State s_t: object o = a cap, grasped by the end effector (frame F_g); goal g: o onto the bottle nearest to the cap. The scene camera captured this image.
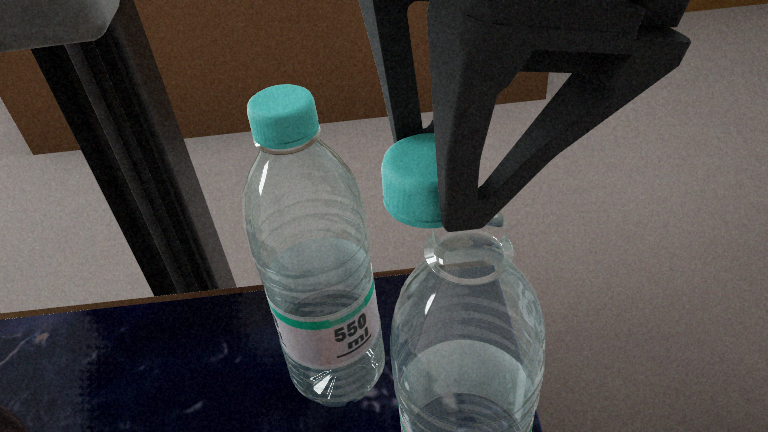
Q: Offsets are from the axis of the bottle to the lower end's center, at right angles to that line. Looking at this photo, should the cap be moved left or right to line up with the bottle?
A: It should be moved right.
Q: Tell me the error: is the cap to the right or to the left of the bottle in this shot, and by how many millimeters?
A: To the left, 13.2 millimeters
